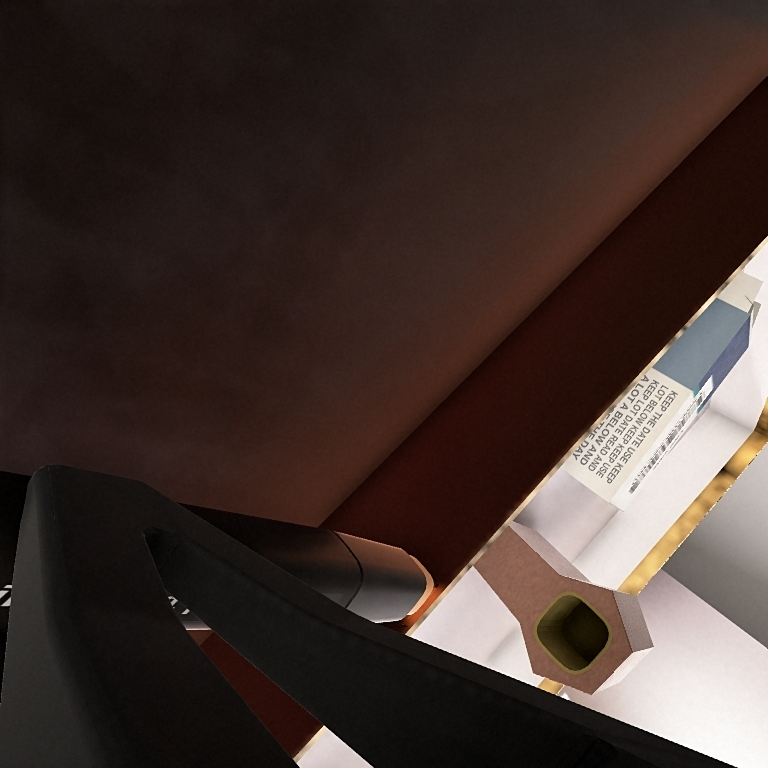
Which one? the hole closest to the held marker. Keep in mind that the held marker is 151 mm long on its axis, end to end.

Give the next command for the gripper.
Swing the held marker's rear end 5.2° to the right, pivoting on its leading end. Move the held marker 10 mm to the right and 11 mm toward the bottom of the picture. Then guide it straight in.
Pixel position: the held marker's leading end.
(410, 584)
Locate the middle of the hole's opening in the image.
(571, 632)
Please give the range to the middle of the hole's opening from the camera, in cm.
23.8 cm
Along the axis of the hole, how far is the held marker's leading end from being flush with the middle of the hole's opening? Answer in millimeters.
Hard to tell when looking along the axis: probably 87 to 112 mm. A look from the side would help.
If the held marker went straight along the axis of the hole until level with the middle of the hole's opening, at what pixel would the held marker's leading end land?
(538, 598)
